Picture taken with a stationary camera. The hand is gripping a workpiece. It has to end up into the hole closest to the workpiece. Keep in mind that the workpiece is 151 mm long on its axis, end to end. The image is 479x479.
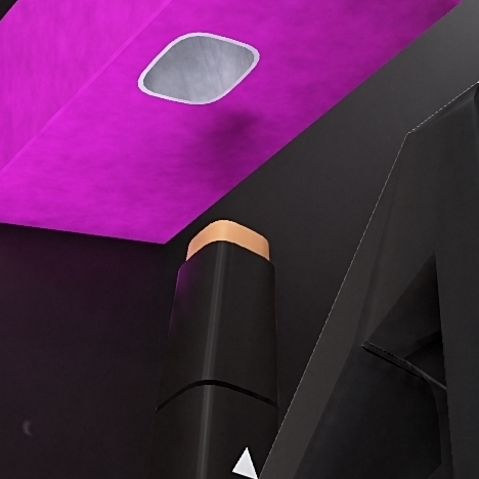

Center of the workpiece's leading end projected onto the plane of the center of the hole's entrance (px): (178, 63)
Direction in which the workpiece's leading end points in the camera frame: [-0.05, -0.79, 0.60]
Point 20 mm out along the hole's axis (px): (228, 171)
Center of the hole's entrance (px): (199, 70)
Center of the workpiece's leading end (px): (229, 242)

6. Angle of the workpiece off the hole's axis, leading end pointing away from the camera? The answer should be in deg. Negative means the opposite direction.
15.5

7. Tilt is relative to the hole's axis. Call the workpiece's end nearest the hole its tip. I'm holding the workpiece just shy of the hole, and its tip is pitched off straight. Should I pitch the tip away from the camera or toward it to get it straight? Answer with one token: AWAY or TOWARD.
TOWARD
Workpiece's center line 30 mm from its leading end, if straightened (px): (281, 425)

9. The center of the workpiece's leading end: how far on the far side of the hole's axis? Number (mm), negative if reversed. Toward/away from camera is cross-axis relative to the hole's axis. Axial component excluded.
-3.2

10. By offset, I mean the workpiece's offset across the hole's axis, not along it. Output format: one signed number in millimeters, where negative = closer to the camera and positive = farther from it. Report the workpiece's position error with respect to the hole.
-3.2

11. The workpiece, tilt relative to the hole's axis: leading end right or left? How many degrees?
Right, 14.9°
